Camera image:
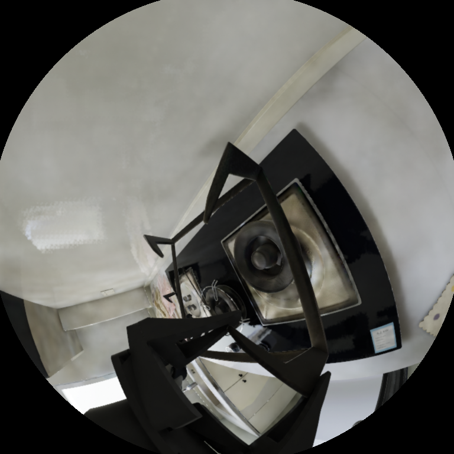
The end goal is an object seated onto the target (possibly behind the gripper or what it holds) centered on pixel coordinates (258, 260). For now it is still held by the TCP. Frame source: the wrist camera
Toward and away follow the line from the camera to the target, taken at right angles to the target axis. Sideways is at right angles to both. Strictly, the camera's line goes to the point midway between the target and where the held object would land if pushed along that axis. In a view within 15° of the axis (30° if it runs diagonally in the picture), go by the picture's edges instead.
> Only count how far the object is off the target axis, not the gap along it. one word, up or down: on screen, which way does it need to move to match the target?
up

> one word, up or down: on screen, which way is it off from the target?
down

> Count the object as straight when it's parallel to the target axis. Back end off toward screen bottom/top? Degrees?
Toward screen top, 15°

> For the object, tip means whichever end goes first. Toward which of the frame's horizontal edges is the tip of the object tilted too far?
Toward the bottom edge

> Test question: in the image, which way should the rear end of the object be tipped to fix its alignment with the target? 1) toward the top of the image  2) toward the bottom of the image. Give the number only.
2

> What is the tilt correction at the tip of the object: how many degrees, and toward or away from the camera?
12° toward the camera

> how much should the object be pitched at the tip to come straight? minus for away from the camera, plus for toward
+12°

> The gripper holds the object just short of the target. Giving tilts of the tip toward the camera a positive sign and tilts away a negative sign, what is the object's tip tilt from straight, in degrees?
-12°

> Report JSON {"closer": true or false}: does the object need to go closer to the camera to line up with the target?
{"closer": true}

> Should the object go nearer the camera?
Yes

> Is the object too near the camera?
No
